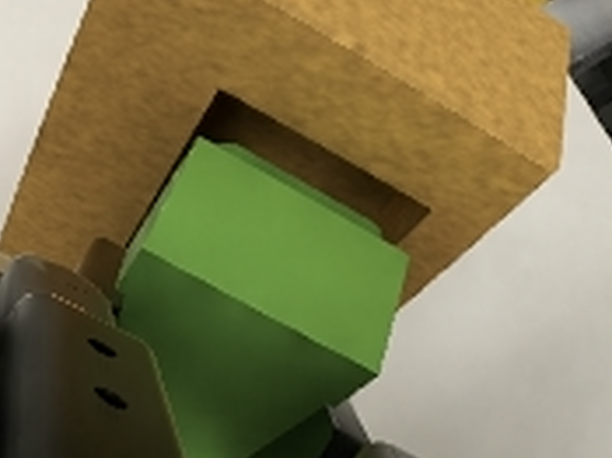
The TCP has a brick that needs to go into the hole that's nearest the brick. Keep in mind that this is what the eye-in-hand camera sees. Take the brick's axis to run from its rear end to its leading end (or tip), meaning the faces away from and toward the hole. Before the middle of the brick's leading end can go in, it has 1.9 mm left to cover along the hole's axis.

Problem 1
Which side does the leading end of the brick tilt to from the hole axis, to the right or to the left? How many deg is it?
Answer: 0.0°
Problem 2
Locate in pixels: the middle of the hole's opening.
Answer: [233, 268]
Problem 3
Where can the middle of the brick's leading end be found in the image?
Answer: [224, 282]
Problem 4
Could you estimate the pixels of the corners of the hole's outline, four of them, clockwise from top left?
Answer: [219, 88], [433, 210], [243, 391], [87, 310]
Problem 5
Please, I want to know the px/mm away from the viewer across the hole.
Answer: 3.8
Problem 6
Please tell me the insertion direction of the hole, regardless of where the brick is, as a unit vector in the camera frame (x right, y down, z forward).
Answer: [0.29, -0.71, 0.64]
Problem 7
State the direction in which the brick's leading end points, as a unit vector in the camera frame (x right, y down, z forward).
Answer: [0.29, -0.72, 0.63]
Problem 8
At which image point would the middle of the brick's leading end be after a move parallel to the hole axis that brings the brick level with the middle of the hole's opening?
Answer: [227, 273]
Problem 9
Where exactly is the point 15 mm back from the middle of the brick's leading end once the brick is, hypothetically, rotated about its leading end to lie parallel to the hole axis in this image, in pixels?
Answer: [192, 358]
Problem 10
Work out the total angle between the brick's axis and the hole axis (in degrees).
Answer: 0.5
